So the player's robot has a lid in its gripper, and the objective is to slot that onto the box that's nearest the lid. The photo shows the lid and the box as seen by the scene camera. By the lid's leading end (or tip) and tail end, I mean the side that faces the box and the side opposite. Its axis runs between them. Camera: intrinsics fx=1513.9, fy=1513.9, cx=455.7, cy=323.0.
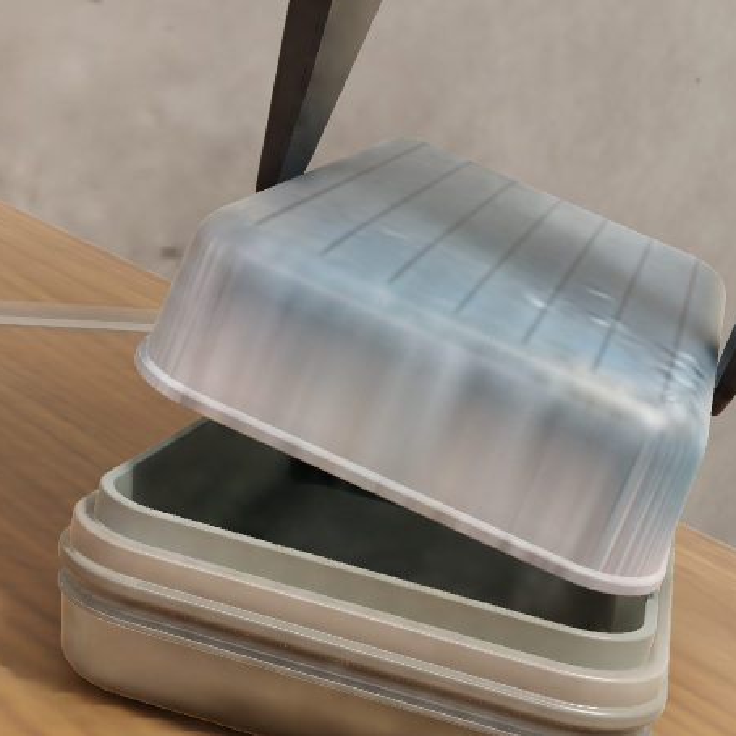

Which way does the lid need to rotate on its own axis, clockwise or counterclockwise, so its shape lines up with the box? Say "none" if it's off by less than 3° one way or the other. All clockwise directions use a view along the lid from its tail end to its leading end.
none
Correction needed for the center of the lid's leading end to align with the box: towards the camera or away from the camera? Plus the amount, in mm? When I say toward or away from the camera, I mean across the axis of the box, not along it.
14.6 mm towards
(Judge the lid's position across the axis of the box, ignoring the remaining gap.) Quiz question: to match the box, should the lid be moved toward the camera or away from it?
Toward it
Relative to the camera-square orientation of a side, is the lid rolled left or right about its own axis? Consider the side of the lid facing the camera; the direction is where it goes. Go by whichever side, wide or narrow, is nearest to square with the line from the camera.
left
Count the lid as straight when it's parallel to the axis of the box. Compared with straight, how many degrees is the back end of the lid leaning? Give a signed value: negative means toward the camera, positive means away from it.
-7°
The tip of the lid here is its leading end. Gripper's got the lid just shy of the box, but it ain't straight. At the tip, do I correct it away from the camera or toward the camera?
Toward
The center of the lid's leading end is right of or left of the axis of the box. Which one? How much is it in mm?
0.7 mm right
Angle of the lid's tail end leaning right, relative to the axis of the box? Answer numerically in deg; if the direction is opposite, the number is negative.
8
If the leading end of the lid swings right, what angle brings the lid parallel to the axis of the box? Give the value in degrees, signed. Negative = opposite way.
8
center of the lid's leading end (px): (462, 377)
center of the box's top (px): (436, 466)
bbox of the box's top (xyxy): [70, 354, 671, 656]
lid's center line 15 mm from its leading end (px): (495, 296)
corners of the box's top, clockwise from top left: (70, 491), (305, 354), (671, 451), (657, 656)
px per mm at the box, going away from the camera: 1.6
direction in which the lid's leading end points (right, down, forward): [-0.36, 0.89, 0.28]
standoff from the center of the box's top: 12.0 mm
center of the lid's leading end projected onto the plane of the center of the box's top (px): (445, 446)
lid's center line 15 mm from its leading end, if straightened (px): (483, 290)
